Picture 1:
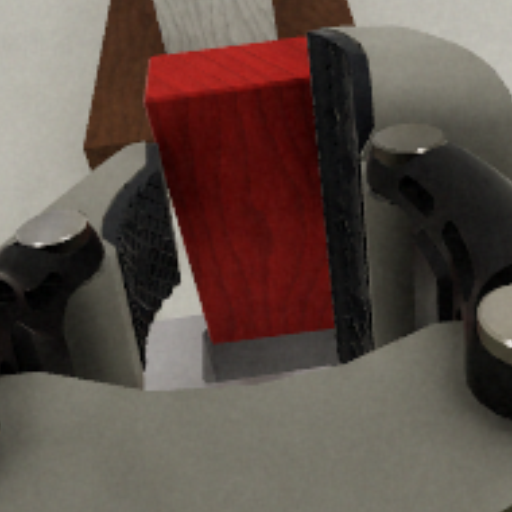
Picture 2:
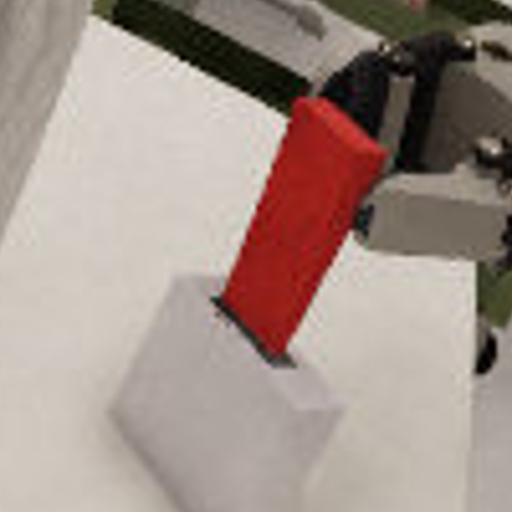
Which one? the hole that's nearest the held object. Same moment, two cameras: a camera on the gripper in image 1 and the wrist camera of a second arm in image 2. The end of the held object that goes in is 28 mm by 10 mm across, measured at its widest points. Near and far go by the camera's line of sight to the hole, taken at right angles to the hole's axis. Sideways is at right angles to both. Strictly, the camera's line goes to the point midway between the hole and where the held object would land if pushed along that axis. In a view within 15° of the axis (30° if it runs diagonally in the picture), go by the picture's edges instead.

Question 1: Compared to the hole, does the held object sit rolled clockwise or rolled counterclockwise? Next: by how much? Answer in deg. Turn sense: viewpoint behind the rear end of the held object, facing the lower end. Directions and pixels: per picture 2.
Clockwise, 0.8 degrees
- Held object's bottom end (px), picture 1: (274, 329)
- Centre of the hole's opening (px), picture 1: (276, 345)
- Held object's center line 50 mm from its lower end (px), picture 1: (243, 150)
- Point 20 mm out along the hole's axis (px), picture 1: (263, 284)
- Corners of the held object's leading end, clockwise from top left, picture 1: (211, 327), (336, 311), (339, 330), (211, 347)
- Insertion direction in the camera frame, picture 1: [0.12, 0.78, 0.62]
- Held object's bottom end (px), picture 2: (251, 325)
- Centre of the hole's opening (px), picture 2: (254, 331)
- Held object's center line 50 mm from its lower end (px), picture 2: (318, 180)
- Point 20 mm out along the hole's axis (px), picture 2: (283, 276)
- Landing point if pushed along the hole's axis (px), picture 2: (248, 331)
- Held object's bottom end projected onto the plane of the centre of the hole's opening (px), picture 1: (276, 334)
